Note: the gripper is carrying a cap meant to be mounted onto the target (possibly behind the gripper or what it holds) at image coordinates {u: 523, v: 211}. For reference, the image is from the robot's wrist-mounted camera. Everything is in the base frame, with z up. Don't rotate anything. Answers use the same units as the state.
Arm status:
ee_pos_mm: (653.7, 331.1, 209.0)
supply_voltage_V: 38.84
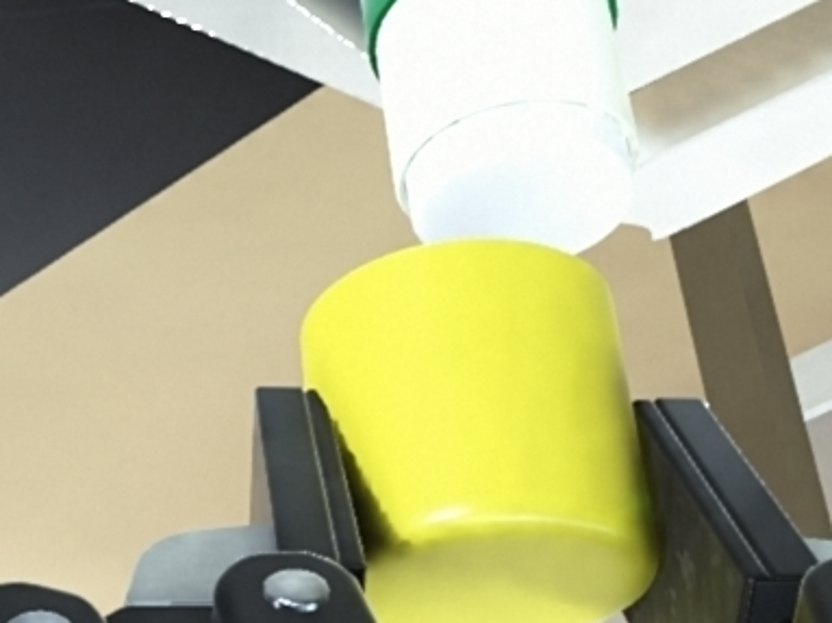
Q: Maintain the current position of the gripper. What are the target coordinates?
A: (653.7, 331.1, 209.0)
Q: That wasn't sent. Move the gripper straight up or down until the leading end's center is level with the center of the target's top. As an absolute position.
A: (653.7, 331.1, 189.4)
